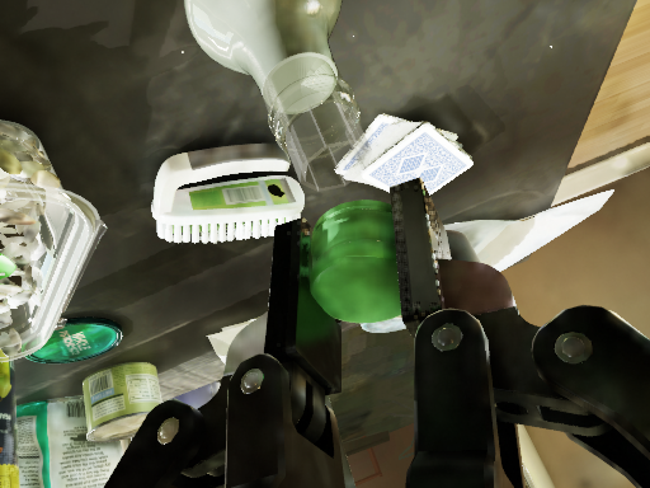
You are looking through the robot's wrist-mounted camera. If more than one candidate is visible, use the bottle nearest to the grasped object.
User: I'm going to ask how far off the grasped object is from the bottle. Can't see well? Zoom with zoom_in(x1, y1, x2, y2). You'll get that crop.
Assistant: zoom_in(220, 60, 480, 320)
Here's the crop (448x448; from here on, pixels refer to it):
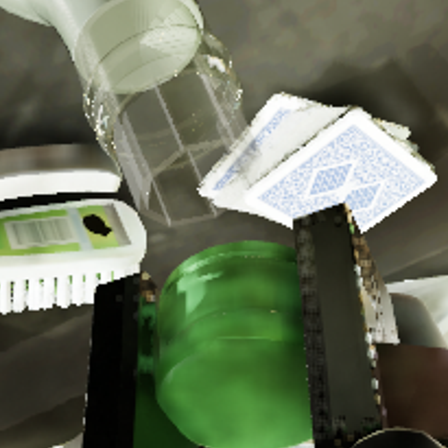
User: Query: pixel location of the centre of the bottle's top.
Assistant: (200, 184)
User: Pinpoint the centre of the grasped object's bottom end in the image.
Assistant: (247, 303)
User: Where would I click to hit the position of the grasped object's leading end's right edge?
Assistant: (334, 284)
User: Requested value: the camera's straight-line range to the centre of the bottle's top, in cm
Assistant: 13.9 cm
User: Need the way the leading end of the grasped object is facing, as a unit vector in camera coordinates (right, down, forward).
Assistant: [0.01, -0.75, 0.67]
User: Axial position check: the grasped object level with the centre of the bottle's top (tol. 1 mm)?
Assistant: No
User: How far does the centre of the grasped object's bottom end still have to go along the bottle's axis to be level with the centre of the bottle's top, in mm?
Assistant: 20.5 mm
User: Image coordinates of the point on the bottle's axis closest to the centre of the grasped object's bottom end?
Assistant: (248, 295)
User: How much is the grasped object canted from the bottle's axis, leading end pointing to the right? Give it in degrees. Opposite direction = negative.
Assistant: +15
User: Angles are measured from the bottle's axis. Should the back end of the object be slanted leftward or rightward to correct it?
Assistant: It should be slanted rightward.
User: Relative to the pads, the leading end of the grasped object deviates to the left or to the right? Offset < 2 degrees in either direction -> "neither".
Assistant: neither
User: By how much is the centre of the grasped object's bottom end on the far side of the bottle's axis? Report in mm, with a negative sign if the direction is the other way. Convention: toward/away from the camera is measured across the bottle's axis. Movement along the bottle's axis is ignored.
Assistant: +2.2
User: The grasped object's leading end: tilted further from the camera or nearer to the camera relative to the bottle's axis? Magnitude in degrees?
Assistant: 17 degrees further
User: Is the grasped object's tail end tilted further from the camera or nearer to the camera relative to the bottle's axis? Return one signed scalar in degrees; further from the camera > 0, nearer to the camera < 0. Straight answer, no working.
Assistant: -17
